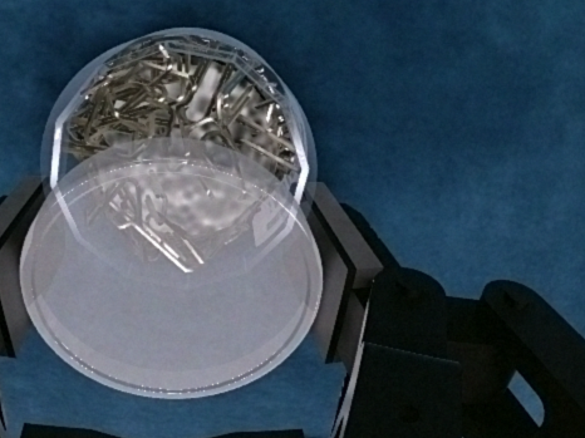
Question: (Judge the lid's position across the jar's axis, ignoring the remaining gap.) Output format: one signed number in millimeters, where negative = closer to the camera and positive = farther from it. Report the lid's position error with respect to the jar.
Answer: 18.7
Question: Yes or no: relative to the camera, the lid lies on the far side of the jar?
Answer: Yes
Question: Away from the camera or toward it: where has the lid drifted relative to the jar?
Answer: Away from it
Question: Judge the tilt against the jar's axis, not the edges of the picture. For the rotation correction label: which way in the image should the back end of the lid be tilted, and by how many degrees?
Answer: Left, 3.9°
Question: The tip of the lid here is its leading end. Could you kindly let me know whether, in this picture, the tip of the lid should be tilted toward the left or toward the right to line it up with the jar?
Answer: The tip should be tilted toward the right.
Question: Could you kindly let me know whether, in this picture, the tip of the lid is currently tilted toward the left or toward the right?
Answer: The tip is tilted toward the left.
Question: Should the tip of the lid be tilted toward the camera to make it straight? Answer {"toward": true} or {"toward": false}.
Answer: {"toward": false}
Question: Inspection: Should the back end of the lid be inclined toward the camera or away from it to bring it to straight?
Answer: The back end should be inclined 4.2° toward the camera.
